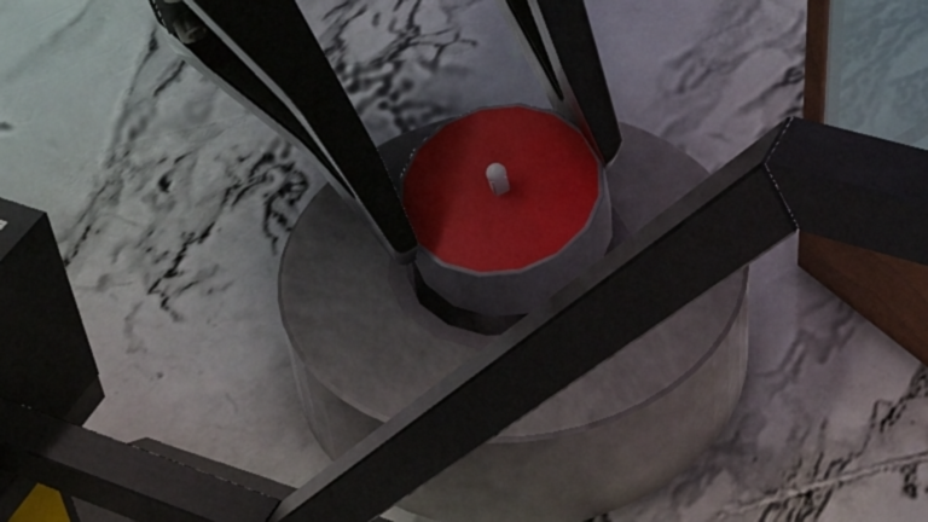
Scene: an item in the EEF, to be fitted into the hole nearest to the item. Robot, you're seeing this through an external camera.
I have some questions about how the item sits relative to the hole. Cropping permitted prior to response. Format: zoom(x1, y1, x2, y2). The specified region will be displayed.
zoom(300, 0, 680, 380)
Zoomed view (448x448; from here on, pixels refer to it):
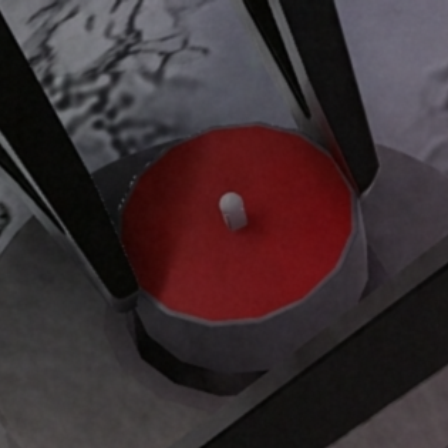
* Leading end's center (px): (248, 270)
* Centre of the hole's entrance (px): (248, 306)
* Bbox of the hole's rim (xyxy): [127, 222, 370, 396]
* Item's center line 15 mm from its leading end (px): (234, 217)
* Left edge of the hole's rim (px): (125, 319)
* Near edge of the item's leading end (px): (261, 373)
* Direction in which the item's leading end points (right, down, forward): [0.16, 0.53, 0.83]
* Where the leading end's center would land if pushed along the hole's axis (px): (251, 298)
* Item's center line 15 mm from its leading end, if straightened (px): (241, 200)
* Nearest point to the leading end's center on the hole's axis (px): (245, 277)
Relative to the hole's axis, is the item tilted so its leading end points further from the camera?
Yes
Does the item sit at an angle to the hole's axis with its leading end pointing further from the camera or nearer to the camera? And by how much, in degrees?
12 degrees further
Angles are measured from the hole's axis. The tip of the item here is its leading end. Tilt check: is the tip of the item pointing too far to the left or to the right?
right
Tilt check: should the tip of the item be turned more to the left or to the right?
left
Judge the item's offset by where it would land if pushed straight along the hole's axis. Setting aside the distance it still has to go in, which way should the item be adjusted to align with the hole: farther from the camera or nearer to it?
Nearer
